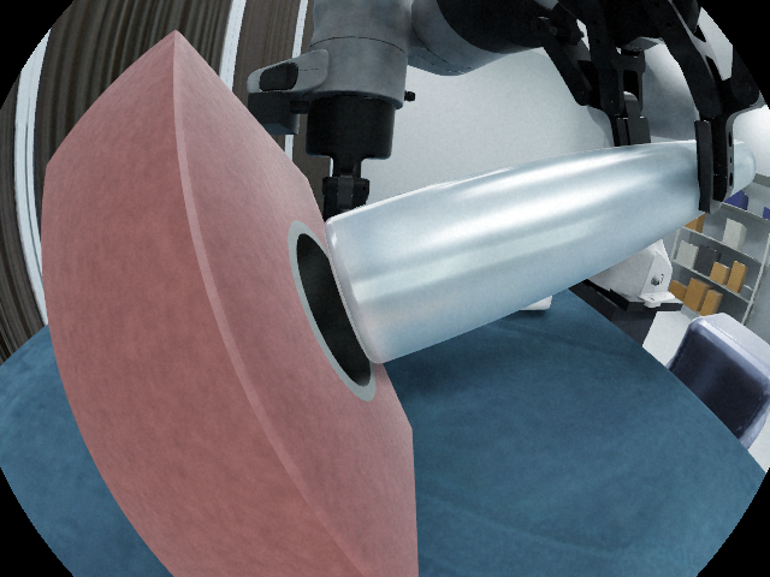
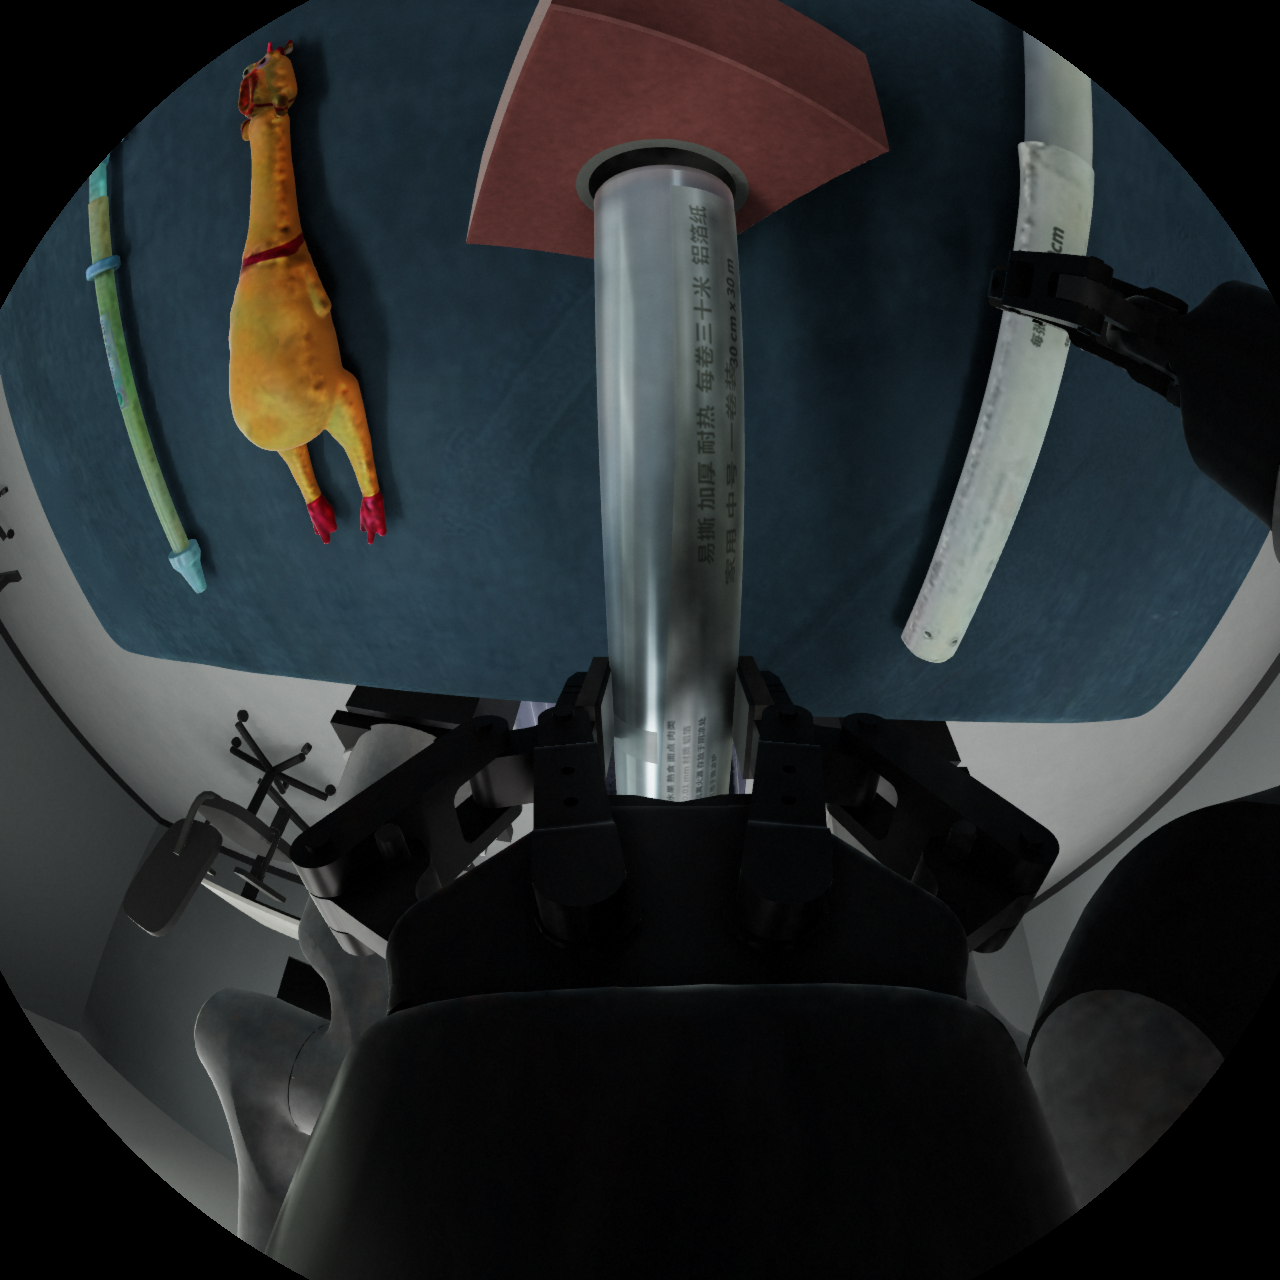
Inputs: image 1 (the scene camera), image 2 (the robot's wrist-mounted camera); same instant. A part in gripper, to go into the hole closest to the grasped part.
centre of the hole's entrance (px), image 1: x=337, y=308
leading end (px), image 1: x=346, y=293
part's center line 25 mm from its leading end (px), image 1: x=439, y=261
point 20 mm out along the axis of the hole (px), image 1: x=409, y=277
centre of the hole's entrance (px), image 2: x=662, y=189
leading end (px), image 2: x=663, y=194
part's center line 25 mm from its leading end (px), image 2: x=666, y=268
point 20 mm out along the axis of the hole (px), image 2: x=660, y=242
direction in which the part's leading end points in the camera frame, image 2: [-0.02, -0.94, -0.35]
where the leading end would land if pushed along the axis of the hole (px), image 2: x=663, y=185
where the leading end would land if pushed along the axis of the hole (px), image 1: x=332, y=299
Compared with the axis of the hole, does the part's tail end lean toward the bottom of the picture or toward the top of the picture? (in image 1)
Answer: down
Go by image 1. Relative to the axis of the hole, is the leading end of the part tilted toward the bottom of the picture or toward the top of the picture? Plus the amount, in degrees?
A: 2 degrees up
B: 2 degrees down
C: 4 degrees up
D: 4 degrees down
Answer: C
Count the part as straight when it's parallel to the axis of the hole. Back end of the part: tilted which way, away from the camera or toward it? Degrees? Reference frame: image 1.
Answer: Away from the camera, 6°
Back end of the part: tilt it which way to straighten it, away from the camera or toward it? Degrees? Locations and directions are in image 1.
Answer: Toward the camera, 6°
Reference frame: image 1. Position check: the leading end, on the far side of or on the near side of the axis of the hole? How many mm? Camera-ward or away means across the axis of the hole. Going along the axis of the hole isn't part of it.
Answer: 0.7 mm to the near side
